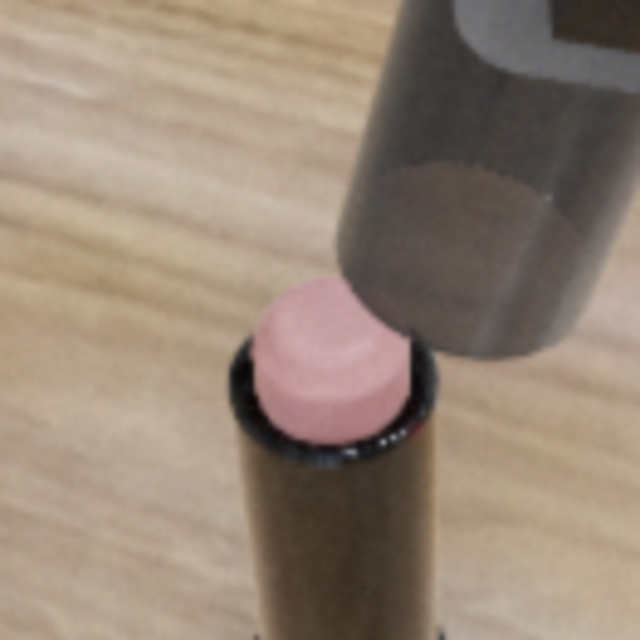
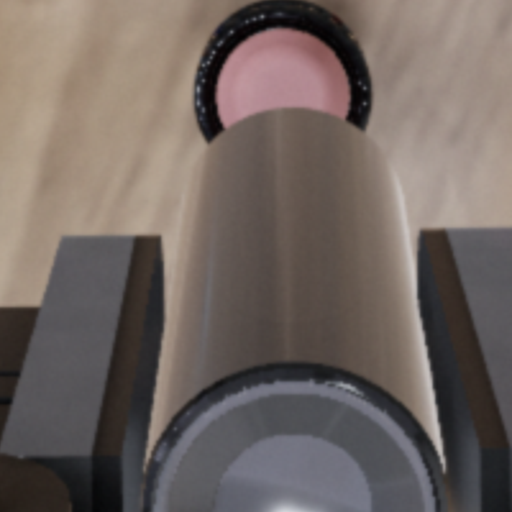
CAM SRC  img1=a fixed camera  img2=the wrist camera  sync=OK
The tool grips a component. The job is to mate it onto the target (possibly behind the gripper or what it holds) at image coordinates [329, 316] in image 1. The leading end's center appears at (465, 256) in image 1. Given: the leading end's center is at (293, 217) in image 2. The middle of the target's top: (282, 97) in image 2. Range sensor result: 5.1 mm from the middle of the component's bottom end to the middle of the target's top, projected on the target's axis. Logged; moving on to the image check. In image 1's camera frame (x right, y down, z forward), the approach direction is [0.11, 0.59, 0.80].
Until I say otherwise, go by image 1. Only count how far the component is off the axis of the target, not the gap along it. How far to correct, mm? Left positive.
9.7 mm

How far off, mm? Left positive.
-9.7 mm

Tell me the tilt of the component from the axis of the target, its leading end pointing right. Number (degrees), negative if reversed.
-13

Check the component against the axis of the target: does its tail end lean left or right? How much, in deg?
Right, 13°

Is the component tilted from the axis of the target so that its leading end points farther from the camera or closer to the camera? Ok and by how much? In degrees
0°
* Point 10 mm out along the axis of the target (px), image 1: (323, 218)
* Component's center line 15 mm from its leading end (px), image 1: (525, 95)
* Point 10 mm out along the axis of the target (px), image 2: (282, 100)
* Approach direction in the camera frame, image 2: [0.02, 0.15, 0.99]
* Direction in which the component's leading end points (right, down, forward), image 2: [0.02, -0.08, 1.00]
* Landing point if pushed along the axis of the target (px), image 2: (292, 212)
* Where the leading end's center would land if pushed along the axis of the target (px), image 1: (464, 305)
